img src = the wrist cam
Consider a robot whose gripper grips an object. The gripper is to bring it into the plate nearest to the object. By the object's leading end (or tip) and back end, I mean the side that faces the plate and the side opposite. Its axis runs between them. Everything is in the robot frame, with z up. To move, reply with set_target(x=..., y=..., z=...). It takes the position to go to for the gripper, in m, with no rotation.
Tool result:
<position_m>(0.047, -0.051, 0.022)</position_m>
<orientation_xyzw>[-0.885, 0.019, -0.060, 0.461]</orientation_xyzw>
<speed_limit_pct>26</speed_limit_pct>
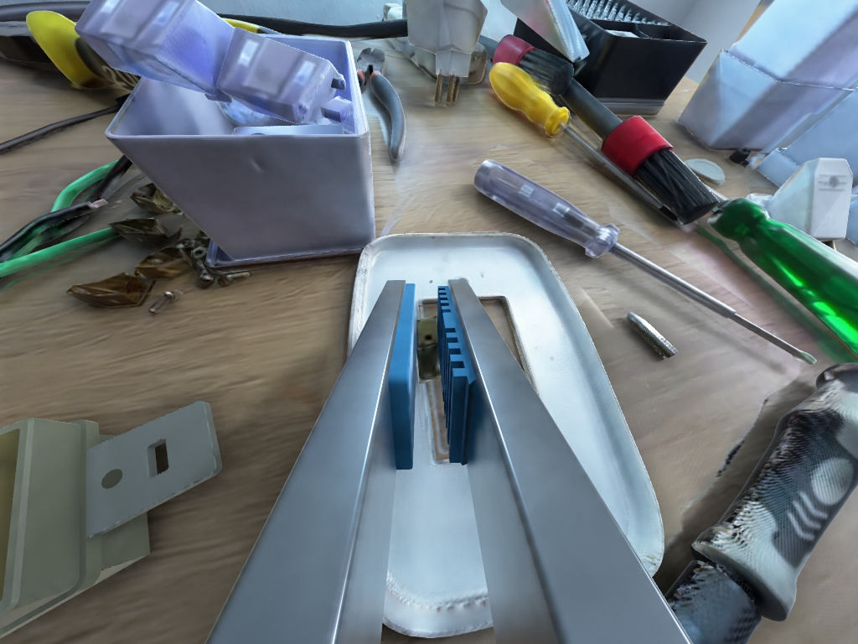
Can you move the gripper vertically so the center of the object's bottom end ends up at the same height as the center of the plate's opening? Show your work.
Now at (0.047, -0.051, 0.022)
Move by (0.000, 0.000, -0.002)
x: 0.047 + 0.000 = 0.047
y: -0.051 + 0.000 = -0.051
z: 0.022 - 0.002 = 0.020
So: set_target(x=0.047, y=-0.051, z=0.020)
